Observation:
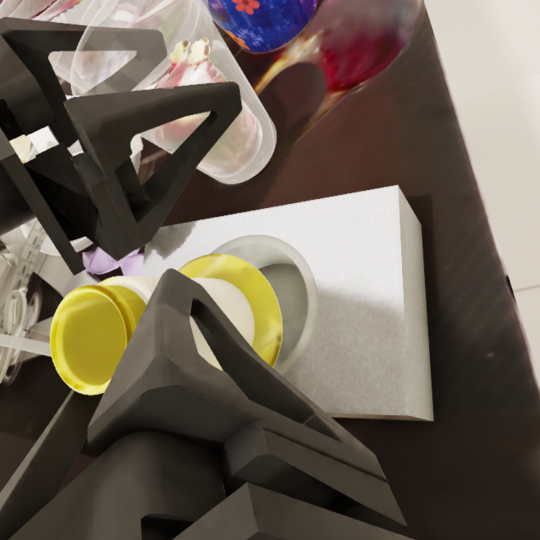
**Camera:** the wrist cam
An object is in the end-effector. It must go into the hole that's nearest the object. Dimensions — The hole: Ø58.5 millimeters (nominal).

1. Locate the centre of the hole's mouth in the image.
[243, 309]
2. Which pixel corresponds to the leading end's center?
[216, 325]
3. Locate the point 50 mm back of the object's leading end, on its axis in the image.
[132, 334]
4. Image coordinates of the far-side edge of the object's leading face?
[161, 304]
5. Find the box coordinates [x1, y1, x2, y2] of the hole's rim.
[186, 243, 308, 380]
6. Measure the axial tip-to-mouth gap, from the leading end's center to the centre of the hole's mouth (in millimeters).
14.3 mm
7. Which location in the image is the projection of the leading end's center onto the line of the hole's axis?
[225, 301]
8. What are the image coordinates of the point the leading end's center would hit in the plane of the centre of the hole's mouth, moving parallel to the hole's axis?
[235, 332]
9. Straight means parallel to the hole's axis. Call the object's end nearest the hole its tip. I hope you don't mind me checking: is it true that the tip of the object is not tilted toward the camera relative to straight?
Yes
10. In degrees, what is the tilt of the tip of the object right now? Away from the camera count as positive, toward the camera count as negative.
+6.7°
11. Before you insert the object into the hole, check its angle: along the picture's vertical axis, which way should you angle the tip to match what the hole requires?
Down
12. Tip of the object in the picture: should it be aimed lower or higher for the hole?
lower
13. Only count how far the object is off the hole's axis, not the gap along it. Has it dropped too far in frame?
Yes
